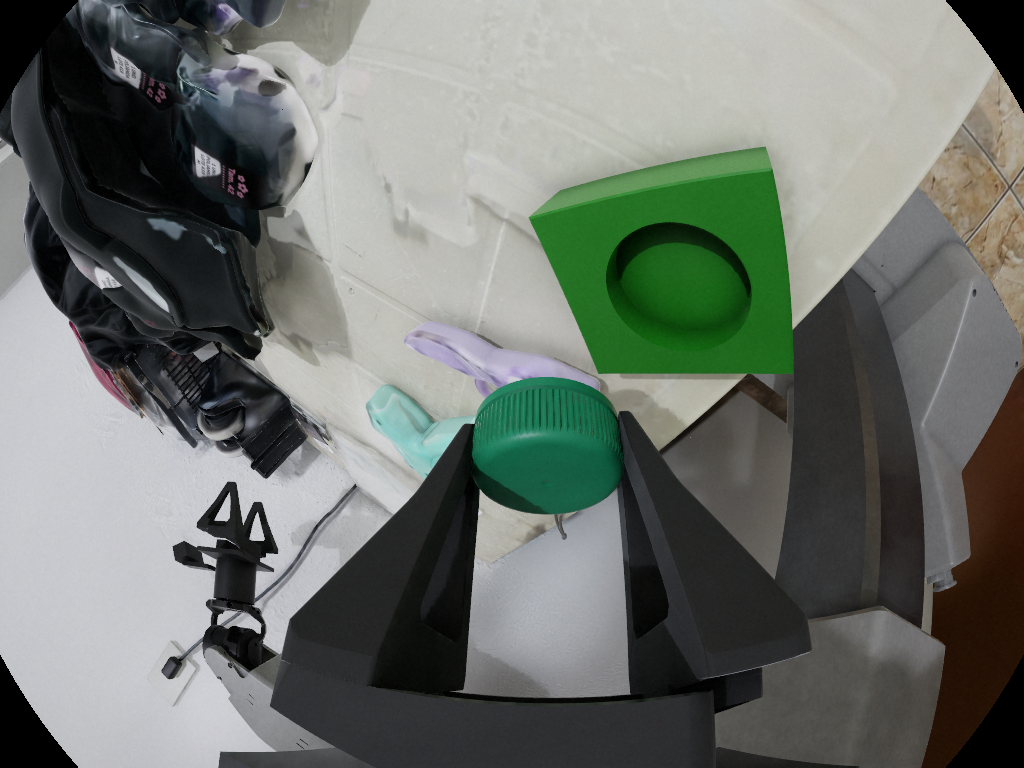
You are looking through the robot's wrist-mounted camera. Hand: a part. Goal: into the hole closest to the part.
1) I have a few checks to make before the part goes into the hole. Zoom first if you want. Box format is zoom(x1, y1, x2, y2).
zoom(290, 170, 790, 670)
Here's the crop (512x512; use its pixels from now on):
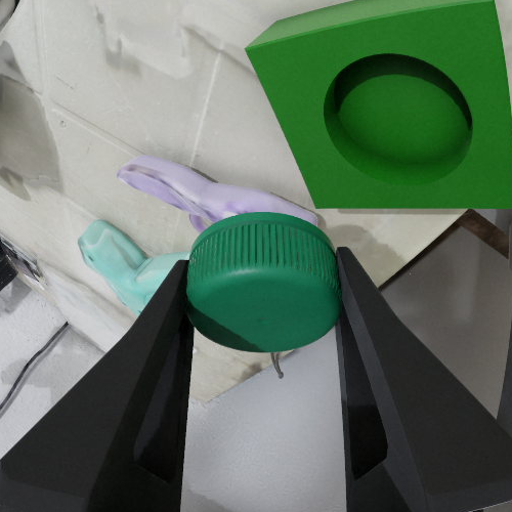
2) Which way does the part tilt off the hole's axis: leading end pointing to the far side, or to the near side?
far side
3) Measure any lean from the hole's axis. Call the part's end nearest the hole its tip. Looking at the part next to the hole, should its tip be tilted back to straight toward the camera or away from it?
Its tip should be tilted back toward the camera.
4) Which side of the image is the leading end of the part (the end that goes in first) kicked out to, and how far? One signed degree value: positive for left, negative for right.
23°
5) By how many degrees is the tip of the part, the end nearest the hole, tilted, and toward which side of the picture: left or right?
23° to the left
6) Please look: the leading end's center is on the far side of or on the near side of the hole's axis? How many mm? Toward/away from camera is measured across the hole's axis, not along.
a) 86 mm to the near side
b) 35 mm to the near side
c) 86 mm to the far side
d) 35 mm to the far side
d
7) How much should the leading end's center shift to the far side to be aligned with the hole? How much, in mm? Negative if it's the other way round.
-35
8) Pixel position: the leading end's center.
[262, 265]
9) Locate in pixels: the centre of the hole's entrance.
[396, 125]
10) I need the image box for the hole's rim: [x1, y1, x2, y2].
[323, 53, 472, 185]
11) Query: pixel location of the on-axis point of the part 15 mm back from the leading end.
[262, 308]
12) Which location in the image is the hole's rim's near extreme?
[426, 62]
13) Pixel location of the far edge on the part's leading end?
[251, 305]
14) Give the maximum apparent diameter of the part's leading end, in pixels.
147 px
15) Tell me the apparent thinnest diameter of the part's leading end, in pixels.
94 px
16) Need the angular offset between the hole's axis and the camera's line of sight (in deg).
33°
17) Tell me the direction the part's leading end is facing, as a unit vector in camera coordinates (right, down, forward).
[0.06, -0.70, 0.71]
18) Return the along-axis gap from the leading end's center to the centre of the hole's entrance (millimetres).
41 mm
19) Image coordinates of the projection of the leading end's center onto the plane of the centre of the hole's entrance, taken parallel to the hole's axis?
[311, 177]
